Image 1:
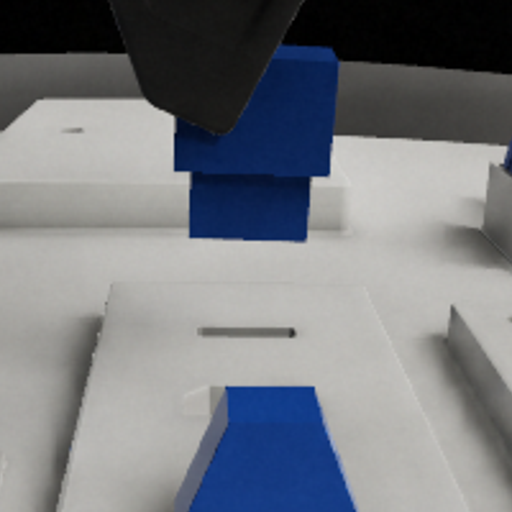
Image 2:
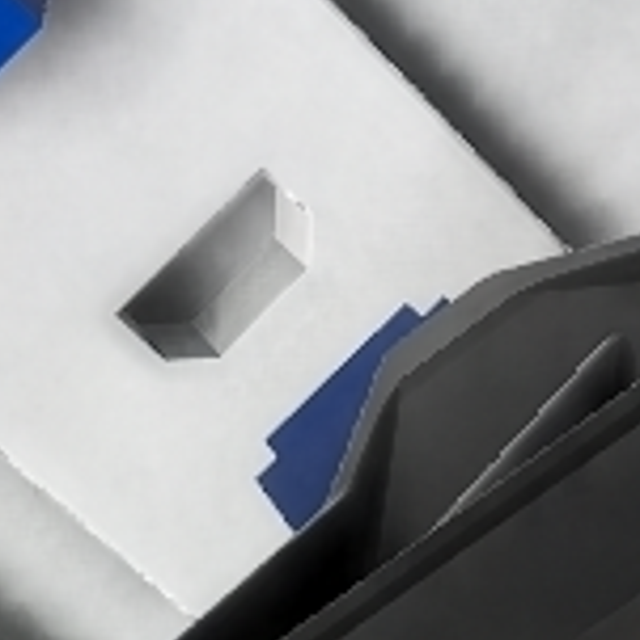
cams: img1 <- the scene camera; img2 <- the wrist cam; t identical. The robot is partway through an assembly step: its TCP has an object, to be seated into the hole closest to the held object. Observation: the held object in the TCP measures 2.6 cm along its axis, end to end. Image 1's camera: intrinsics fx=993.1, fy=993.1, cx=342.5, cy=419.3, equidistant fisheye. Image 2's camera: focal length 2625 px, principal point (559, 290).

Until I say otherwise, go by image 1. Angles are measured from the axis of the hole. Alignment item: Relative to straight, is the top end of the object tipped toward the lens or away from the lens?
The top end is tipped 4° toward the lens.
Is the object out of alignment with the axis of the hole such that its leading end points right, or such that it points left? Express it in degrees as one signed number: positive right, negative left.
-1
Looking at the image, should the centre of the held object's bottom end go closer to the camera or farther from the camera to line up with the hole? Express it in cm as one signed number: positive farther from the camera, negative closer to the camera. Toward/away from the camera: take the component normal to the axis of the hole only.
-0.76
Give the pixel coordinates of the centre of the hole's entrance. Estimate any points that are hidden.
(249, 399)
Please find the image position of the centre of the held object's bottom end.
(247, 230)
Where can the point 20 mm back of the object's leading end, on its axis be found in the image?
(254, 94)
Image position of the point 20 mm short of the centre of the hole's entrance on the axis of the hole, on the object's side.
(253, 267)
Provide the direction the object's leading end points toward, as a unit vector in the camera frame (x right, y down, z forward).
[-0.09, 0.86, 0.50]
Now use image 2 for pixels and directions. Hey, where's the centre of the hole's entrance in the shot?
(227, 277)
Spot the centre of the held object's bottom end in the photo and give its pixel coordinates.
(366, 402)
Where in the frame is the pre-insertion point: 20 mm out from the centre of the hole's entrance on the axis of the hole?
(289, 340)
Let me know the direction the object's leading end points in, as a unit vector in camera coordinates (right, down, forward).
[-0.32, -0.23, 0.92]
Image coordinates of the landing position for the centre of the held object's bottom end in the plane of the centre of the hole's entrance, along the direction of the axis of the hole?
(289, 325)
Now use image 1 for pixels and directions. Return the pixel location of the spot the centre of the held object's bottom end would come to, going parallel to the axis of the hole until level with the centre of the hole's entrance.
(242, 377)
